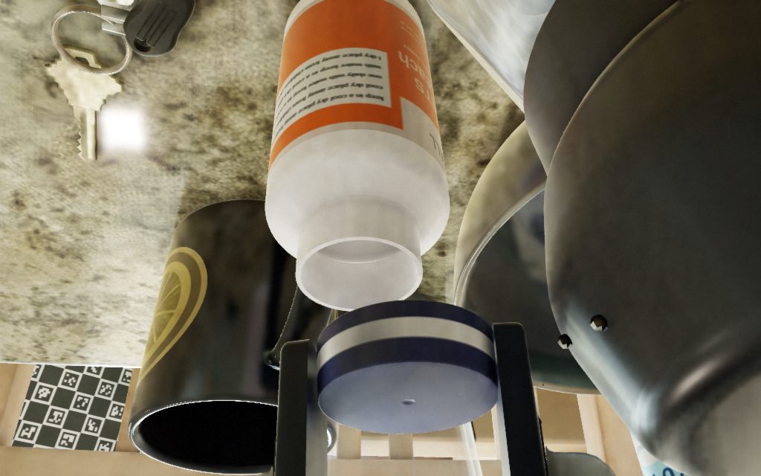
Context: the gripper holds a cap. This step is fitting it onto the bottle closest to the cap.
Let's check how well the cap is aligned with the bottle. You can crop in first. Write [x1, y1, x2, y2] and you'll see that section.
[260, 100, 600, 440]
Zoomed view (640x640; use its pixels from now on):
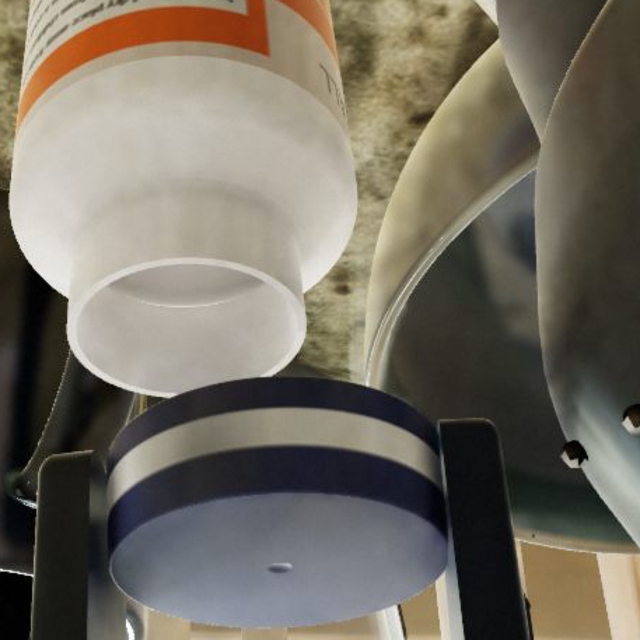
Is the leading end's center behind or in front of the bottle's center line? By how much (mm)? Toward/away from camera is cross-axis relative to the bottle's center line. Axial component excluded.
0.6 mm in front
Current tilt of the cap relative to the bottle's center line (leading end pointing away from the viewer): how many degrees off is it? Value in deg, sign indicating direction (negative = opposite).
-1.5
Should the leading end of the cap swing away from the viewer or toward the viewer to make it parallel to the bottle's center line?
Away
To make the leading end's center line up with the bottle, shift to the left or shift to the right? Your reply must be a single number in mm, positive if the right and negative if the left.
-10.1
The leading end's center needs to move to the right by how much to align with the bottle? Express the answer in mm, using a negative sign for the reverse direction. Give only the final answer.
-10.1
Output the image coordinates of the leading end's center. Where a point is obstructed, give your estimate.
(273, 462)
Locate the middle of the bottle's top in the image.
(187, 333)
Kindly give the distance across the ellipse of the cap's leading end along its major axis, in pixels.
335
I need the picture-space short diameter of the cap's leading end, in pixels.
158
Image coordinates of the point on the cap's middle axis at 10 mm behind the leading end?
(278, 539)
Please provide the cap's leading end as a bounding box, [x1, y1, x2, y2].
[106, 373, 440, 532]
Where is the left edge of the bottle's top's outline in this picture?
(66, 339)
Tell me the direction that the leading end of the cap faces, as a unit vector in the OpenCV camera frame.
[-0.03, -0.79, 0.61]
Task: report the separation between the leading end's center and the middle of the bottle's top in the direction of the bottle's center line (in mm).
20.1
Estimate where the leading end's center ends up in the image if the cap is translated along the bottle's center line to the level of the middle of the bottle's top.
(263, 327)
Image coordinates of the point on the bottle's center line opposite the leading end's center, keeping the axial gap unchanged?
(190, 468)
